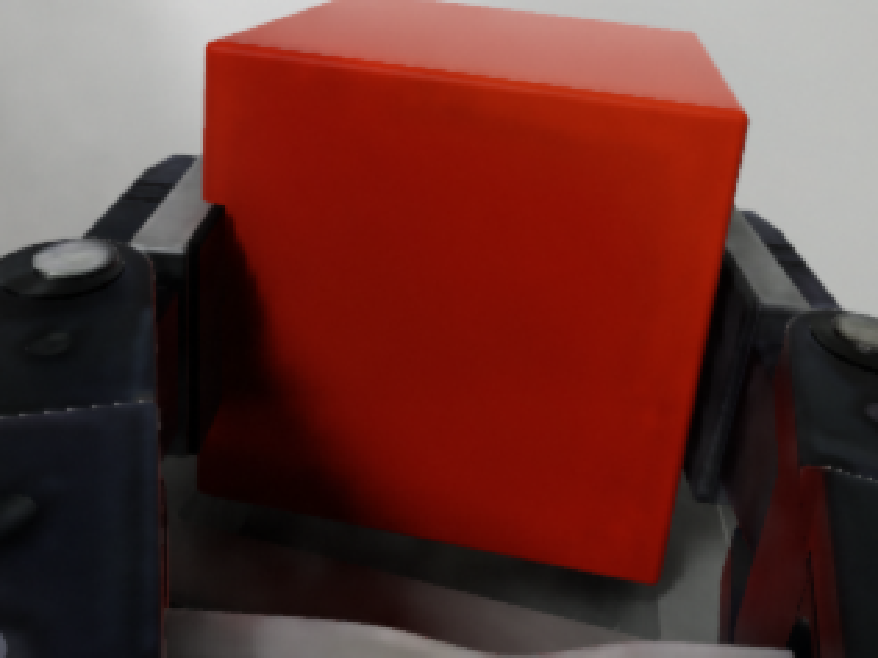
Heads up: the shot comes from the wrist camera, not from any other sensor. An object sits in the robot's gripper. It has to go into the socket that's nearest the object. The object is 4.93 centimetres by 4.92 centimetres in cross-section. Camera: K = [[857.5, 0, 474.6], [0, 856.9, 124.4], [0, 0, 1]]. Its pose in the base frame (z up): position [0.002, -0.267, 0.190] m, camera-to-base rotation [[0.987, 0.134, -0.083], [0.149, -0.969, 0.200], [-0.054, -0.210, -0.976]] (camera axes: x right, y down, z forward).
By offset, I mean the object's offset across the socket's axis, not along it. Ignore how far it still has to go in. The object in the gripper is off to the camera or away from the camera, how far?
Away from the camera, 2 mm.

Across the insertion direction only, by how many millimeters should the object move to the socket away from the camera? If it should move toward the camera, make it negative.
-2 mm

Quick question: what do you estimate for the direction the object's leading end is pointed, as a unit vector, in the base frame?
[0.01, -0.89, -0.45]

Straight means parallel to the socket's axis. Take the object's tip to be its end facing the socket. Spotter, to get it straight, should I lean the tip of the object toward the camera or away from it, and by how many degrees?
Toward the camera, 5°

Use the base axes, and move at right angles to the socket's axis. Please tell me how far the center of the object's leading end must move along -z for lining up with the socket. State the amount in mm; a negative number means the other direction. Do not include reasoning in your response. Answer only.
-2

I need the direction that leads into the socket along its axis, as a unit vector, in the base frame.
[-0.06, -0.93, -0.37]

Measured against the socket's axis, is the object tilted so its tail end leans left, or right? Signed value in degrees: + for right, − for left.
-4

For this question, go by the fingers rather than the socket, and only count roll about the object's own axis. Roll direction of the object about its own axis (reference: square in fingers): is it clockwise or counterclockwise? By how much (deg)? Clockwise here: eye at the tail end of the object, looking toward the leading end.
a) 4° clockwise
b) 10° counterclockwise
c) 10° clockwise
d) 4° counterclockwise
c
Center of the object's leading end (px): [459, 408]
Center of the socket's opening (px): [450, 447]
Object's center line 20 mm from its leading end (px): [475, 268]
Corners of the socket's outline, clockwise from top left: [322, 328], [634, 400], [662, 643], [173, 517]
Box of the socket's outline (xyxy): [173, 328, 662, 643]
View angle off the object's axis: 56°
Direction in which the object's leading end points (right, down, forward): [-0.10, 0.96, 0.26]
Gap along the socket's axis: 4 mm
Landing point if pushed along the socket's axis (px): [454, 438]
